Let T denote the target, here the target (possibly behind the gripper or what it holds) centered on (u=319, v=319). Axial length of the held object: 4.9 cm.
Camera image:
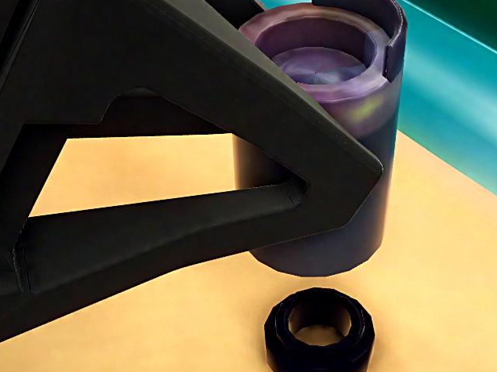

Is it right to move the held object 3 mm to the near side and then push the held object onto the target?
Yes. It's already straight, so go ahead.
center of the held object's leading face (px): (311, 224)
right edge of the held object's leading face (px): (386, 225)
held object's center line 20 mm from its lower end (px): (313, 150)
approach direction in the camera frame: [-0.04, 0.72, 0.70]
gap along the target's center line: 27 mm
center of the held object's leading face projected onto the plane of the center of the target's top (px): (310, 308)
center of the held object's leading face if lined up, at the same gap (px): (321, 235)
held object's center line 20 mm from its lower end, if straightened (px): (312, 148)
